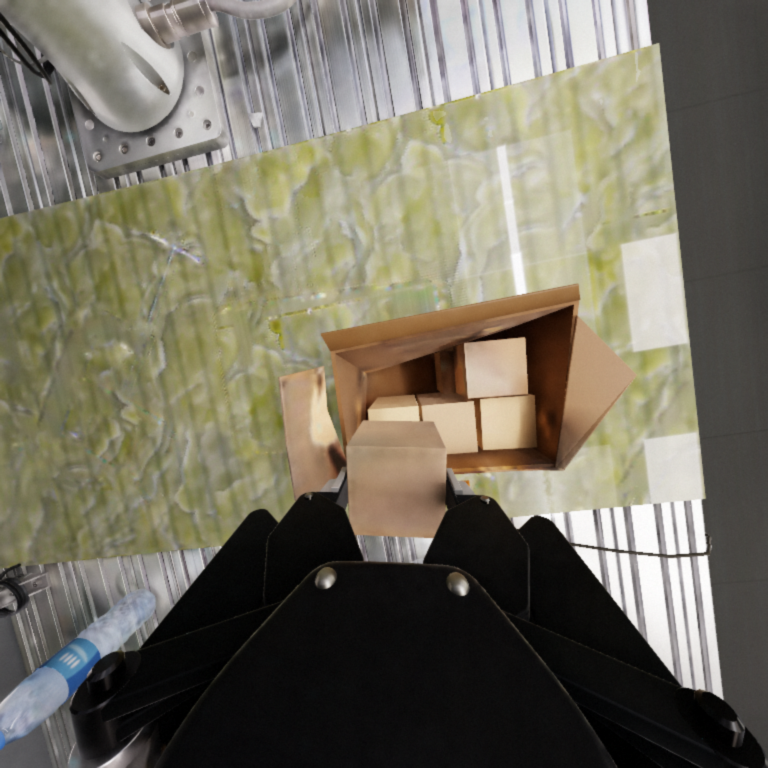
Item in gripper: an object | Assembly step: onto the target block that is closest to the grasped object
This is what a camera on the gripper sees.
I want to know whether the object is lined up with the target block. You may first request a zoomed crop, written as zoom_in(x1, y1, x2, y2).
zoom_in(300, 340, 470, 510)
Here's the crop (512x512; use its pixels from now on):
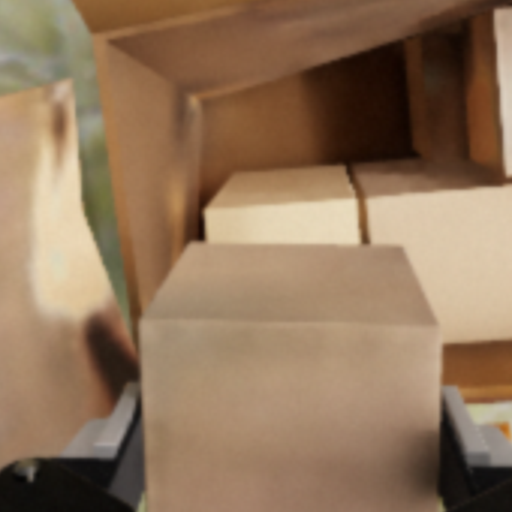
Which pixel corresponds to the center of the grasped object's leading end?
(296, 343)
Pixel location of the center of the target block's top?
(285, 280)
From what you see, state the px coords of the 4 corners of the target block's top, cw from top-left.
(203, 208), (357, 199), (368, 352), (215, 358)
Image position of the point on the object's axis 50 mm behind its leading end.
(296, 447)
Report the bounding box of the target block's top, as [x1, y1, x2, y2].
[203, 199, 368, 358]
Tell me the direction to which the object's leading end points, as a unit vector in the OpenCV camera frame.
[0.06, -0.14, 0.99]
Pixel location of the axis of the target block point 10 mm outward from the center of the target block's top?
(284, 288)
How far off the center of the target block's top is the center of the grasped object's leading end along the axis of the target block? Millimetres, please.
Hard to tell at this size: about 53 to 81 mm. A closer look would help.
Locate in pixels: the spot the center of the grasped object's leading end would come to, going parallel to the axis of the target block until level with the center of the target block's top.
(300, 275)
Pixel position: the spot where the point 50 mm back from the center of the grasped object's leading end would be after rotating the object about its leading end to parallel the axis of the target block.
(291, 432)
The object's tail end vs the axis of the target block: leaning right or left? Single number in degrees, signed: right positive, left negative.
1
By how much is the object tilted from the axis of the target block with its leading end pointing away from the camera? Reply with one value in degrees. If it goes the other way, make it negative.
-4
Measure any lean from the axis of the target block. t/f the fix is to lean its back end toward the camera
true
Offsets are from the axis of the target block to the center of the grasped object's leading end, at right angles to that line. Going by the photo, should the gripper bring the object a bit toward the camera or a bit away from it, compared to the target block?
A bit away from the camera, 2.3 mm.
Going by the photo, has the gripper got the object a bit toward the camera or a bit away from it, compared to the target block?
A bit toward the camera, 2.3 mm.
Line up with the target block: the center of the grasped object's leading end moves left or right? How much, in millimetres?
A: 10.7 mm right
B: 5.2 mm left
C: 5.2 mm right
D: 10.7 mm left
B
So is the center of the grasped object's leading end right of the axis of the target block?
yes
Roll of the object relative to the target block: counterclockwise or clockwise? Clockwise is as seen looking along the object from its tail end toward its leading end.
clockwise
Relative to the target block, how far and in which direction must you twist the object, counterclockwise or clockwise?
Twist it 4° counterclockwise.
